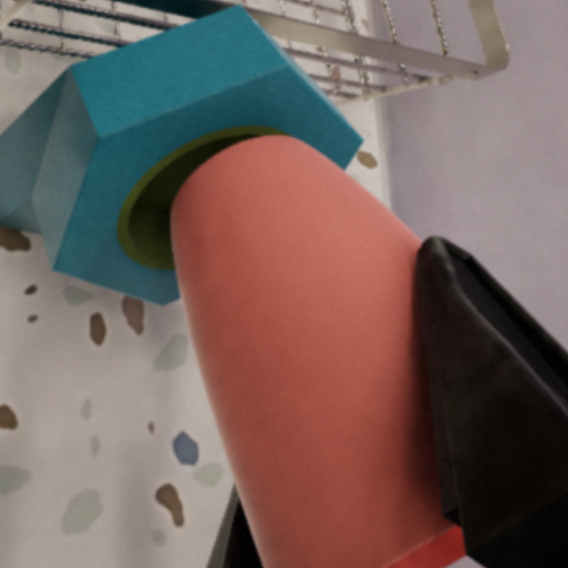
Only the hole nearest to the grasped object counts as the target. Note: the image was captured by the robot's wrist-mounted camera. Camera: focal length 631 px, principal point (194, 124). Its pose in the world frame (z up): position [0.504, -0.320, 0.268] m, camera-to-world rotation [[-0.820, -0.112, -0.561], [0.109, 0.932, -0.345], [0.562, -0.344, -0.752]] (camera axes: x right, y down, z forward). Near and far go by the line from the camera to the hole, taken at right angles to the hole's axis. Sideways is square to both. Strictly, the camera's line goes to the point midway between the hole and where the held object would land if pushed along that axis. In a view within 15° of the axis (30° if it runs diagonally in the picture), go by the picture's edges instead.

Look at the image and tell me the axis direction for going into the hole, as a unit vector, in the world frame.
[0.00, -0.87, -0.49]

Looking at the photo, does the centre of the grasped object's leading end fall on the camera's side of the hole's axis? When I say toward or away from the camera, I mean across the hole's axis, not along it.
Yes

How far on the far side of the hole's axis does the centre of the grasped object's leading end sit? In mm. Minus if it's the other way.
-15

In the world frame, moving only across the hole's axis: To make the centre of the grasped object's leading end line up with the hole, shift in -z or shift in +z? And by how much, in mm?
15 mm -z

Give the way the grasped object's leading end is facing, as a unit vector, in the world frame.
[0.00, -0.87, -0.49]

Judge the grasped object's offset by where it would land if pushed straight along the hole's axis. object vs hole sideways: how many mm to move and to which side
10 mm, left

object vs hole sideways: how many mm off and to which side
10 mm, right

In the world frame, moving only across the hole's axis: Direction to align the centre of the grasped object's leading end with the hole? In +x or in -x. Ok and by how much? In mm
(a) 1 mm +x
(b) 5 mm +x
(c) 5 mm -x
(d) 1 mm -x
c

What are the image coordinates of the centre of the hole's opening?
(215, 203)

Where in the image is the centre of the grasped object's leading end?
(243, 192)

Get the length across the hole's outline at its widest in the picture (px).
184

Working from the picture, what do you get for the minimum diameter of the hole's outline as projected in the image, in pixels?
106

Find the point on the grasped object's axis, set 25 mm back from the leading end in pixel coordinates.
(278, 252)

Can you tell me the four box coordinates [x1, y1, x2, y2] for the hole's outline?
[128, 134, 297, 263]

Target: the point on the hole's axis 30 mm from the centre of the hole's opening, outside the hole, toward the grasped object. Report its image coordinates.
(252, 271)

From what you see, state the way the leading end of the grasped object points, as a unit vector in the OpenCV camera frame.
[-0.37, -0.65, 0.67]

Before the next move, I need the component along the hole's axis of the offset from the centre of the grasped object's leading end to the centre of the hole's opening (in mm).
12

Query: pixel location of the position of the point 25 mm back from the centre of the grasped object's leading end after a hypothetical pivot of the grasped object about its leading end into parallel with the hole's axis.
(279, 252)
